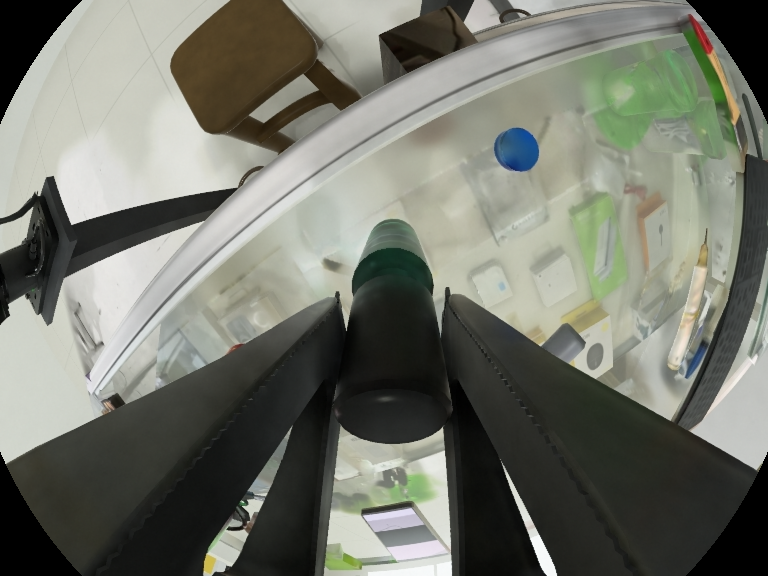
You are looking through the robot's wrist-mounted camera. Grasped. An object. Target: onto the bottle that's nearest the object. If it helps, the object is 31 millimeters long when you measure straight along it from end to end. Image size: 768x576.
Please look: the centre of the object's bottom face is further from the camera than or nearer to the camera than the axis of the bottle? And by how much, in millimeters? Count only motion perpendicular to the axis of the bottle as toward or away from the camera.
4.9 mm nearer
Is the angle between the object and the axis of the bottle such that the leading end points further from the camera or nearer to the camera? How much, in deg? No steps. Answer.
11° nearer
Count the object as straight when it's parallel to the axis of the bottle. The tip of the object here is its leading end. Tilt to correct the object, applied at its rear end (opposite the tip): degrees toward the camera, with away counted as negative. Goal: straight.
11°
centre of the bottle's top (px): [392, 295]
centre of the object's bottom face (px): [393, 310]
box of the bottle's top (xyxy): [361, 265, 424, 323]
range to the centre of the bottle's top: 9.3 cm
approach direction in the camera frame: [0.03, -0.37, 0.93]
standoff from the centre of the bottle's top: 20.5 mm
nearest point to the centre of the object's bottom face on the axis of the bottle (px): [392, 327]
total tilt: 11°
